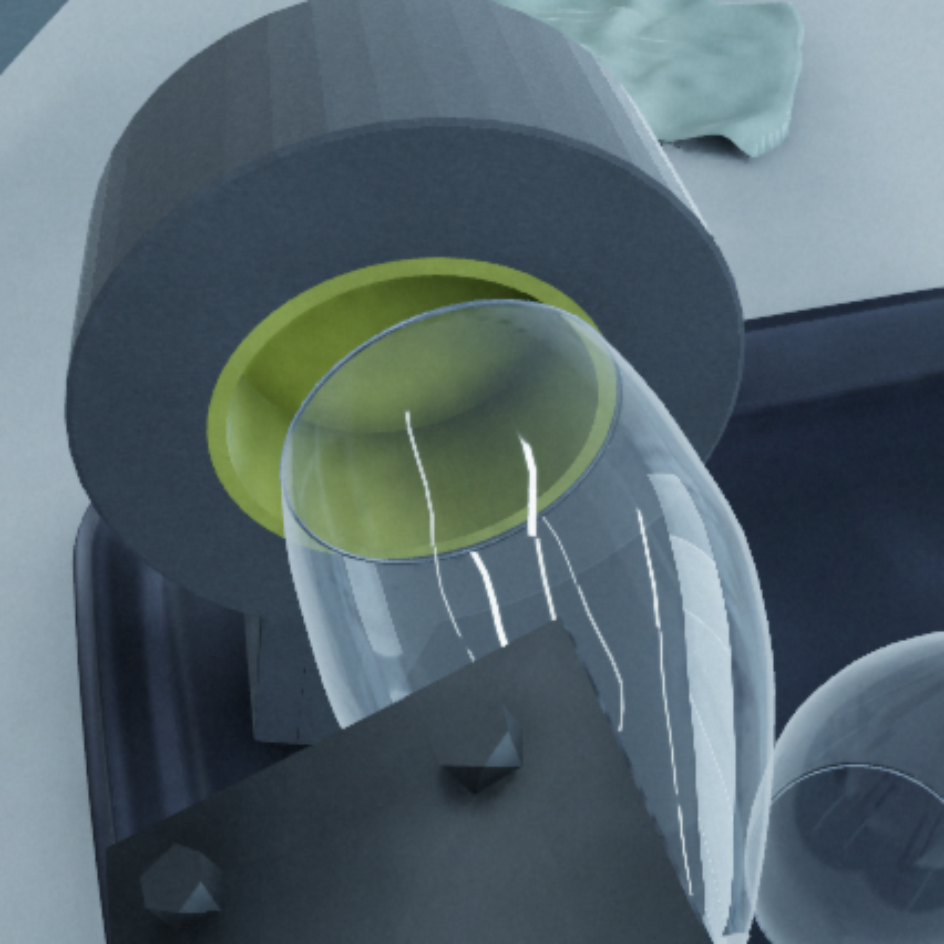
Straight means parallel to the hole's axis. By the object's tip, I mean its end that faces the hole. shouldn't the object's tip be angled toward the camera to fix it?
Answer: no
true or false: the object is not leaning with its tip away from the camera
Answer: true
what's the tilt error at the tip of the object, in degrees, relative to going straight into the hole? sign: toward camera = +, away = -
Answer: +2°
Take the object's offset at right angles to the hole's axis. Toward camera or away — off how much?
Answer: 4 mm toward the camera.
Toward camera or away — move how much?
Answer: 4 mm away from the camera.
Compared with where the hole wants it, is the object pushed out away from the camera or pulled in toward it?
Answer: Pulled in
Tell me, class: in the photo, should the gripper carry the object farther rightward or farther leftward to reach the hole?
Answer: It should carry it farther leftward.
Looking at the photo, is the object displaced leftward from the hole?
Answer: No
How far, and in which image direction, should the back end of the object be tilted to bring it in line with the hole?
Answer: 8° to the left
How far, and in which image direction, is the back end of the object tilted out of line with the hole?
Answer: 8° to the right
